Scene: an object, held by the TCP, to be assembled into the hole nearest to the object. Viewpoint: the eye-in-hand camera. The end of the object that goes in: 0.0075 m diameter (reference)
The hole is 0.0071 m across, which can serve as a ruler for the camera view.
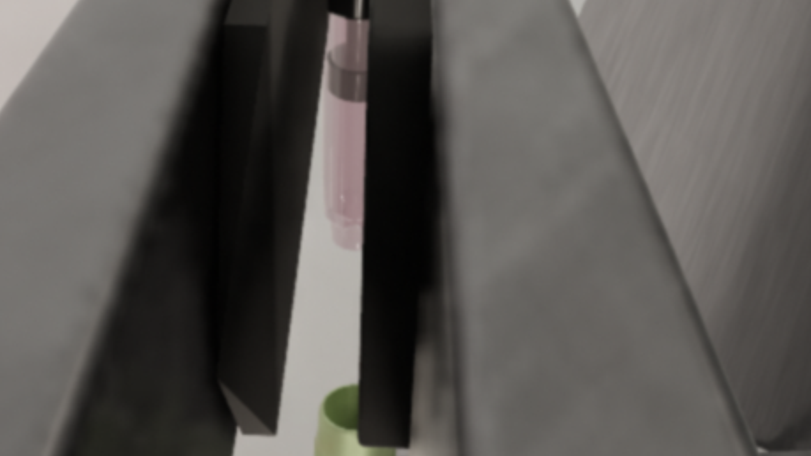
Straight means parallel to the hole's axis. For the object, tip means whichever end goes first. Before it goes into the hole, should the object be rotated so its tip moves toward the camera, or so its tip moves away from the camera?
It should be rotated so its tip moves toward the camera.
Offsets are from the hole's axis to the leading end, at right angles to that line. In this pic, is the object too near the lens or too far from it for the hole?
Too far
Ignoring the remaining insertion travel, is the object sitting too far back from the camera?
Yes.
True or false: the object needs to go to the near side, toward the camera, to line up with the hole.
True
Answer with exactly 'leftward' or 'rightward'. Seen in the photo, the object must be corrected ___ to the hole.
rightward
